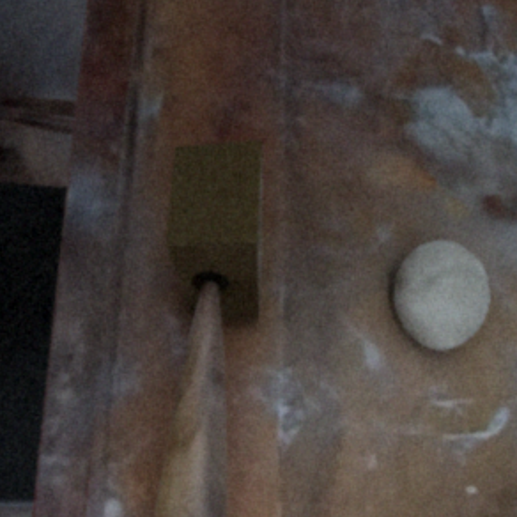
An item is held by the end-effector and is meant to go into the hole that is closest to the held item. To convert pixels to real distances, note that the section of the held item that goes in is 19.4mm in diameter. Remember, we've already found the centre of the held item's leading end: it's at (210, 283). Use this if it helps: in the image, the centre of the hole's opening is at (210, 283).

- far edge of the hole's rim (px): (209, 293)
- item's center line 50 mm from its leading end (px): (203, 371)
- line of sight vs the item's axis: 54°
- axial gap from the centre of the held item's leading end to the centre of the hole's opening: 2.0 mm
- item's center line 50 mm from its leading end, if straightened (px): (203, 373)
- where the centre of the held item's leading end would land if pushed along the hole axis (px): (210, 280)
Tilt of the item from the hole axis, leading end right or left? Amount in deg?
0°
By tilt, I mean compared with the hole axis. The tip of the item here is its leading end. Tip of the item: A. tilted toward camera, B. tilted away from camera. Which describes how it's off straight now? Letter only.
B
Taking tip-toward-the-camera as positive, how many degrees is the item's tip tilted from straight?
-3 degrees
